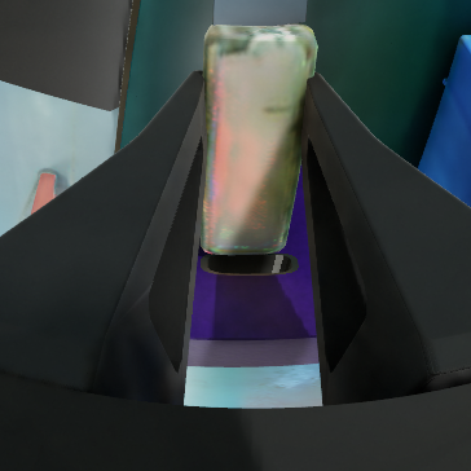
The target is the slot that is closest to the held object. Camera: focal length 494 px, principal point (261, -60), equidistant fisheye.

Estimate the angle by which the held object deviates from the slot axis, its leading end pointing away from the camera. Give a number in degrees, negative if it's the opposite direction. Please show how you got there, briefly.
If it were straight, the held object would be seen about 33° from end-on
It's seen about 34° from end-on
Its rear end leans 34 - 33 = 1° farther from the camera, so its leading end points closer to the camera
Answer: -1

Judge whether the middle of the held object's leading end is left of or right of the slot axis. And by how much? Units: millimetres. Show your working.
Leading end at (242, 248), slot at (249, 264)
Gap along the axis ≈ 6.1 mm
Pushed straight in, it lands at (240, 258)
Its miss has a component of 9.8 px left
Scale that way ≈ 3.34 px/mm
Offset = 9.8 / 3.34 = 2.9 mm
Answer: left, 2.9 mm

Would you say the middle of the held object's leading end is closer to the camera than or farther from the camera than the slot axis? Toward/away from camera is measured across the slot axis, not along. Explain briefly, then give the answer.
Leading end at (242, 248), slot at (249, 264)
Gap along the axis ≈ 6.1 mm
Pushed straight in, it lands at (240, 258)
Its miss has a component of 3.9 px farther from the camera
Scale that way ≈ 2.66 px/mm
Offset = 3.9 / 2.66 = 1.5 mm
Answer: farther

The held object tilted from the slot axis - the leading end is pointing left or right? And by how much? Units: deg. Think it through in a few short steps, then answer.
Leading end at (242, 248)
50 mm back along its center line: (252, 128)
If it were straight, that would be at (258, 132)
The difference has a component of 6.4 px left
At about 4.38 px/mm, that's 6.4 / 4.38 = 1.5 mm
Its rear end leans asin(1.5 / 50) = 2° that way, so its leading end points right
Answer: right, 2°

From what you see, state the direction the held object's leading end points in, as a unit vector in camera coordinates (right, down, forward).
[-0.07, 0.94, 0.34]

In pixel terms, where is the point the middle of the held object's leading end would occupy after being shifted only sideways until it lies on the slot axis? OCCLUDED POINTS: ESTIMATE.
(251, 253)
